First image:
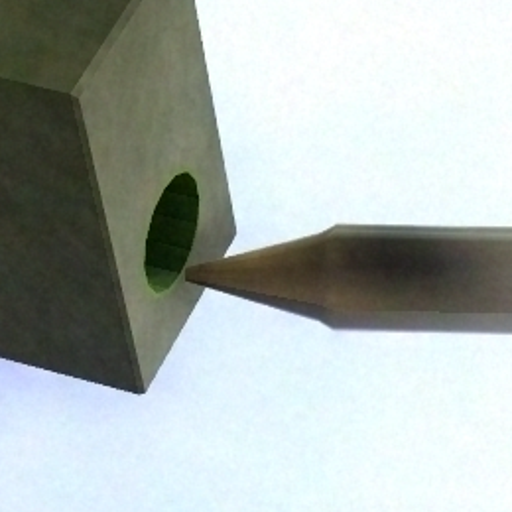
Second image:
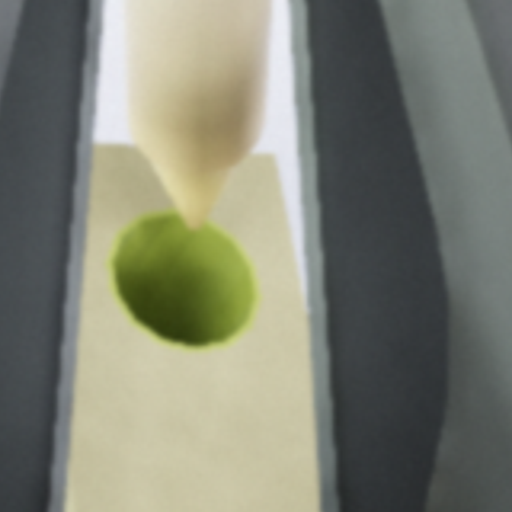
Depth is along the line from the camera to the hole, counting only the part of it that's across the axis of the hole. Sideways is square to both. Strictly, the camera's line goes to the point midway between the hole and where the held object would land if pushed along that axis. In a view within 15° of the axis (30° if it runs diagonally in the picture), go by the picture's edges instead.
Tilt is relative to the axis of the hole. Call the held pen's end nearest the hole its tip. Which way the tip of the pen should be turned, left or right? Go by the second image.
It should be turned to the left.
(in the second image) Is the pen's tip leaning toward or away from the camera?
It's leaning away from the camera.
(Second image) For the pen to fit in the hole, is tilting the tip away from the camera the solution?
No
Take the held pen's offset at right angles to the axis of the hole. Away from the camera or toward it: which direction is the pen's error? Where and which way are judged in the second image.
Away from the camera.
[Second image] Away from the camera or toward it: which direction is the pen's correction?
Toward the camera.
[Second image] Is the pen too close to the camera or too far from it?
Too far
